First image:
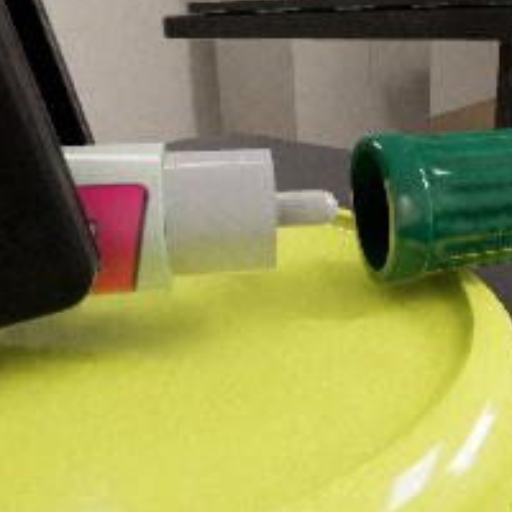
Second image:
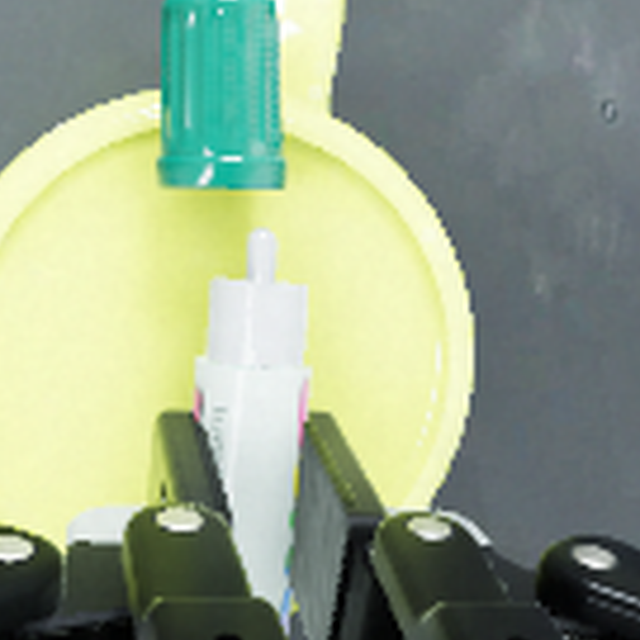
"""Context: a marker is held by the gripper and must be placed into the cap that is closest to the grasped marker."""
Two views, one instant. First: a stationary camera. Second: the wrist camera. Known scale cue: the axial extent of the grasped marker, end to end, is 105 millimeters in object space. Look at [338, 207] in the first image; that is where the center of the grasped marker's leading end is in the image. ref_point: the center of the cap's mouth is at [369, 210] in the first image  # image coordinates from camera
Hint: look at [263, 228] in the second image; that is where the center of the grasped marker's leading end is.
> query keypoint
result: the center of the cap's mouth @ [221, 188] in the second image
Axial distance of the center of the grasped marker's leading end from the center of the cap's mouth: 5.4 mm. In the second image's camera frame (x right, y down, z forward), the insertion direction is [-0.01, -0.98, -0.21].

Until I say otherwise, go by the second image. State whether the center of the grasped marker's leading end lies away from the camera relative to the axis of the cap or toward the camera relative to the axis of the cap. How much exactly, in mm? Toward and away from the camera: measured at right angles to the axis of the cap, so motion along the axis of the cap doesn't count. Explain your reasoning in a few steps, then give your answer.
The second image: leading end at [263, 228], cap at [221, 188]
The first image: leading end at [338, 207], cap at [369, 210]
Let g be the gap along the axis, d the offset away from the second image's camera, and s the offset to the right in the second image
s ≈ 5.8 mm
In the second image it looks 5.4 mm out along the axis: 1.0 g - 0.01 d = 5.4
In the first image it looks -0.7 mm across the axis (down is positive): 0.98 d + 0.18 s = -0.7
Solving: g = 5.4 mm, d = -1.8 mm
Answer: 1.8 mm toward
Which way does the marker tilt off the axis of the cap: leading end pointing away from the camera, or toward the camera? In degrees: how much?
3° away
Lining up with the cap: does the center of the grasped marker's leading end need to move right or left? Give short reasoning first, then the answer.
Leading end at [263, 228], cap at [221, 188]
Gap along the axis ≈ 5.4 mm
Pushed straight in, it lands at [263, 189]
Its miss has a component of 42.0 px right
Scale that way ≈ 7.19 px/mm
Offset = 42.0 / 7.19 = 5.8 mm
Answer: left
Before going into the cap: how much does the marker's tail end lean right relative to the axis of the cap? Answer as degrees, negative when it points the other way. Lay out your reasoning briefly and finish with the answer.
Leading end at [263, 228]
30 mm back along its center line: [249, 442]
If it were straight, that would be at [260, 440]
The difference has a component of 11.0 px left
At about 7.05 px/mm, that's 11.0 / 7.05 = 1.6 mm
Its tail end leans asin(1.6 / 30) = 3° that way, so its leading end points right
Answer: -3
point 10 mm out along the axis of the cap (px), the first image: [290, 219]
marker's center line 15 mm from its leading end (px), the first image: [203, 213]
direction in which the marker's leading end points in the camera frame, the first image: [0.99, -0.05, 0.10]
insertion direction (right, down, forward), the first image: [0.98, -0.11, 0.14]
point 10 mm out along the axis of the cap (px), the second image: [221, 259]
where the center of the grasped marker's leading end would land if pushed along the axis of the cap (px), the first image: [384, 202]
